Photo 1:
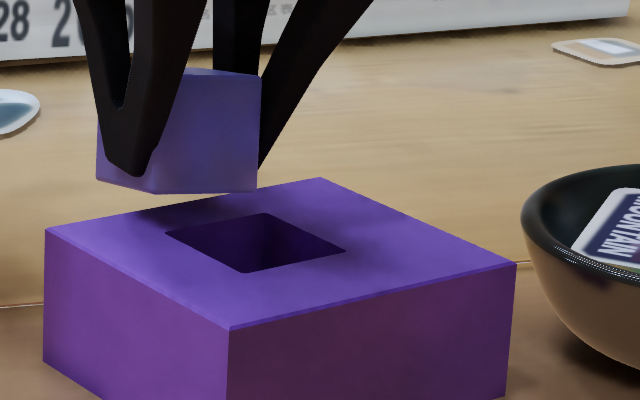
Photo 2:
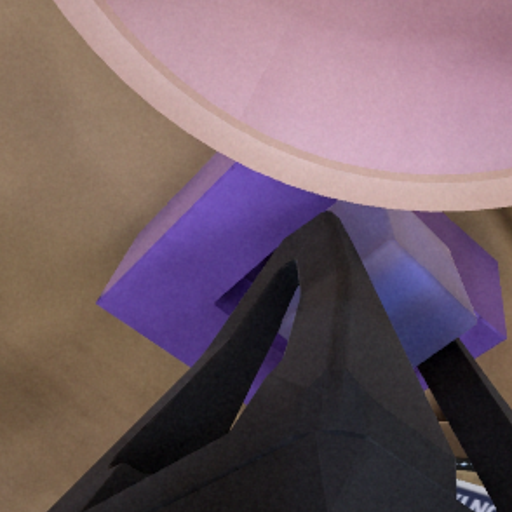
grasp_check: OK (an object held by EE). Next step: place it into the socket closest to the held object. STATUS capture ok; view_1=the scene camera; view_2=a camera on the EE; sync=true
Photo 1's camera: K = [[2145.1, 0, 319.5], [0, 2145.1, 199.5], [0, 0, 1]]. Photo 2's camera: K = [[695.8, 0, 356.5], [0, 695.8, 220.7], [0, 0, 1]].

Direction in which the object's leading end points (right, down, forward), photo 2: [-0.11, -0.52, 0.85]
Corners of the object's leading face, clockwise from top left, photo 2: (271, 251), (372, 169), (449, 247), (352, 319)
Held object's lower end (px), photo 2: (362, 249)
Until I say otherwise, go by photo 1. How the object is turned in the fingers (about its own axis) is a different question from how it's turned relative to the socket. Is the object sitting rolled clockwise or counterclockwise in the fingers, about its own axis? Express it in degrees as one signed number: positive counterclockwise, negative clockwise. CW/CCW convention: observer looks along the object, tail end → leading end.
-2
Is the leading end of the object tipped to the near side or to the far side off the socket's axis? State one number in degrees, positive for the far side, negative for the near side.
-12
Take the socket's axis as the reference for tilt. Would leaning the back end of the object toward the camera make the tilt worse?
No
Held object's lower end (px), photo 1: (175, 187)
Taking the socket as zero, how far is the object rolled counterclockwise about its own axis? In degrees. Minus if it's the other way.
-6
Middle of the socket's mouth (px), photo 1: (255, 241)
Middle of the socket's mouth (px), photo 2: (295, 305)
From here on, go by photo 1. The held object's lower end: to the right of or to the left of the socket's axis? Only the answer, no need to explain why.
Left
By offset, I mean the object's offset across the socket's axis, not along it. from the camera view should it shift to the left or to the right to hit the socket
to the right
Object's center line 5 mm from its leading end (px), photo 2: (364, 262)
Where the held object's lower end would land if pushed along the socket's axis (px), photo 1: (174, 208)
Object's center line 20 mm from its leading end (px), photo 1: (178, 102)
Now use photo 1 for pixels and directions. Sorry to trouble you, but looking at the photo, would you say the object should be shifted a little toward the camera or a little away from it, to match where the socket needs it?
toward
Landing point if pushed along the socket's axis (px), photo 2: (364, 236)
